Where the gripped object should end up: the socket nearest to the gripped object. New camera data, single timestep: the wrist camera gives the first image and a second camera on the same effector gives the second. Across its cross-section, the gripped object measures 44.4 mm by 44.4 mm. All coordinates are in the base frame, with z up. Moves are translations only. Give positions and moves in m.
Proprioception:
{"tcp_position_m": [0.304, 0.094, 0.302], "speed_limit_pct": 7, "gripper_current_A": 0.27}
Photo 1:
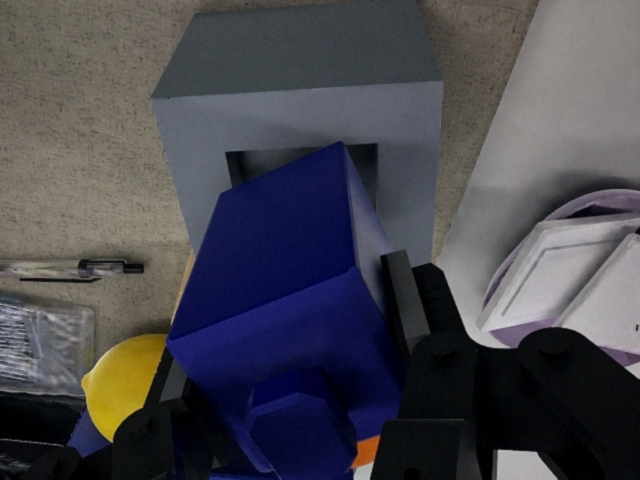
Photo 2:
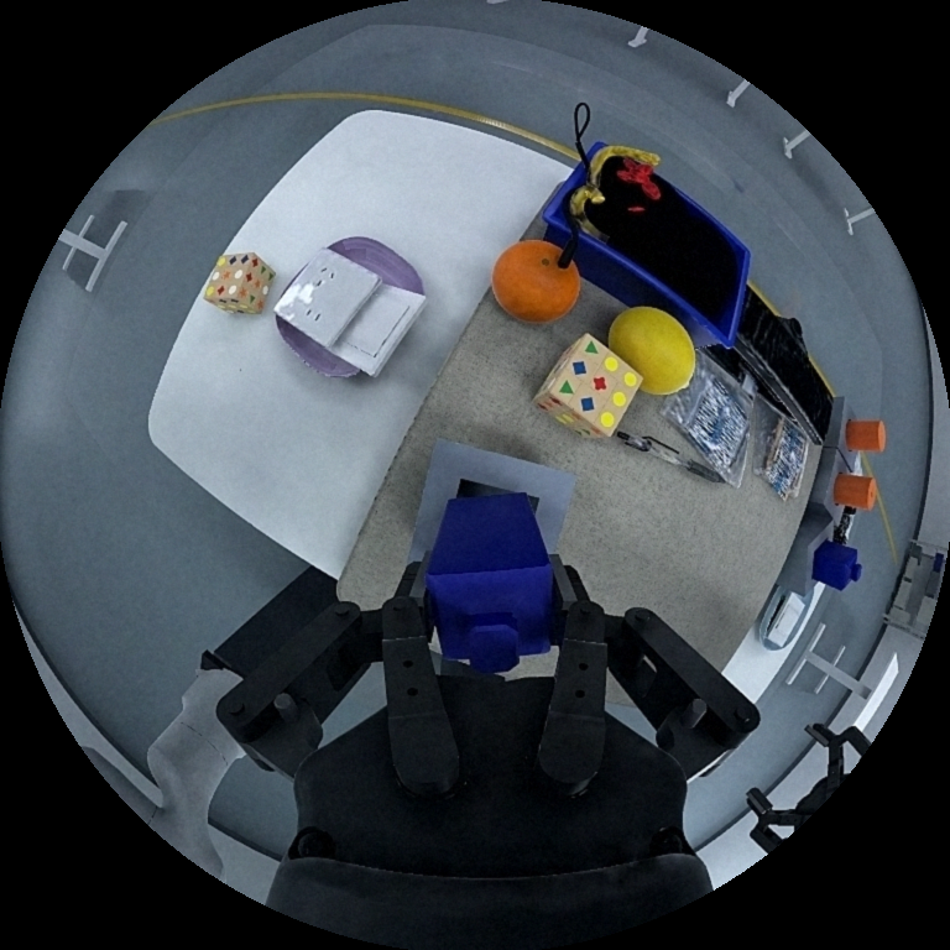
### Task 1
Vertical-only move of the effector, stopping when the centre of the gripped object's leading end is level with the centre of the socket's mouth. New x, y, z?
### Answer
[0.304, 0.094, 0.294]
